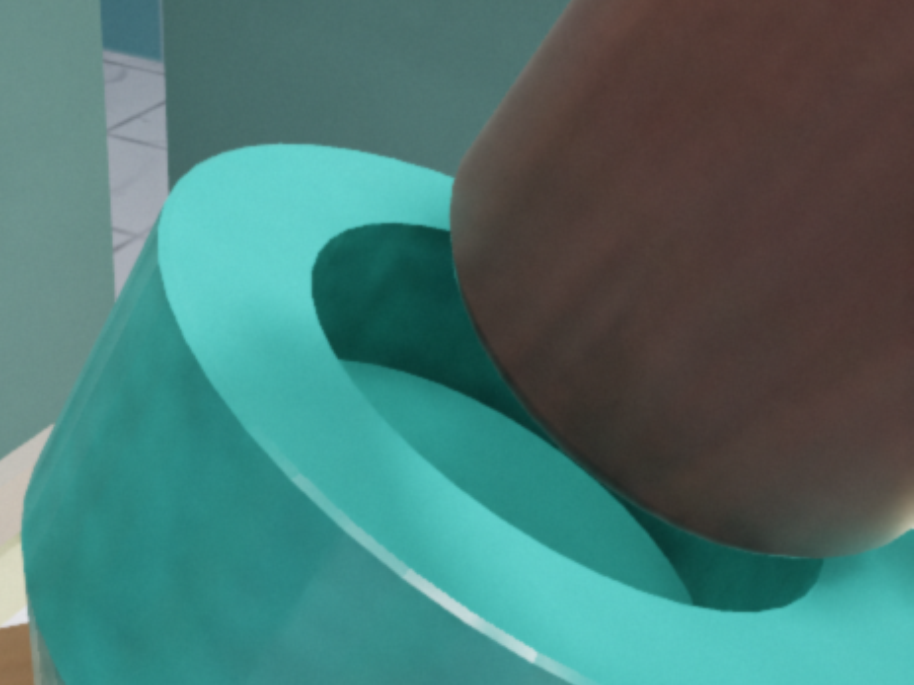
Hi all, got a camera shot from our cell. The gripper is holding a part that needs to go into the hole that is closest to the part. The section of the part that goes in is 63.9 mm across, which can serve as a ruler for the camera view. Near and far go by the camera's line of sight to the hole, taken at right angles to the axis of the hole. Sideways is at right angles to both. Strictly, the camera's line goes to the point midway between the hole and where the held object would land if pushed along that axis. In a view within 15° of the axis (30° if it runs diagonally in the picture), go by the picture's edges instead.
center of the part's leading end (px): (687, 326)
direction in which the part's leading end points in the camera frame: [-0.39, 0.59, 0.71]
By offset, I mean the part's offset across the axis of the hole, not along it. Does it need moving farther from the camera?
No.
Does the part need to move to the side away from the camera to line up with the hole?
No
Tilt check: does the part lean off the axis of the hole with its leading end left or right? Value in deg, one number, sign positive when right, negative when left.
-5.7
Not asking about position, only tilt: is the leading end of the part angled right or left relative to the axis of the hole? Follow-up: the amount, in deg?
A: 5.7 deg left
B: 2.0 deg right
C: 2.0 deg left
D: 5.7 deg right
A
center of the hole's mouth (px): (571, 396)
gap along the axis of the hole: 10.3 mm
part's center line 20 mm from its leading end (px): (796, 210)
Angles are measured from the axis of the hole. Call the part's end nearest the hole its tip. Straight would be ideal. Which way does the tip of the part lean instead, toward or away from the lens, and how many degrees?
Away from the lens, 16.2°
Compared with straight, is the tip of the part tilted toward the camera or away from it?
The tip is tilted 16.2° away from the camera.
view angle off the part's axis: 54.7 deg
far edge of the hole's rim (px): (633, 316)
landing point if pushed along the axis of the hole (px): (637, 395)
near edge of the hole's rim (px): (485, 508)
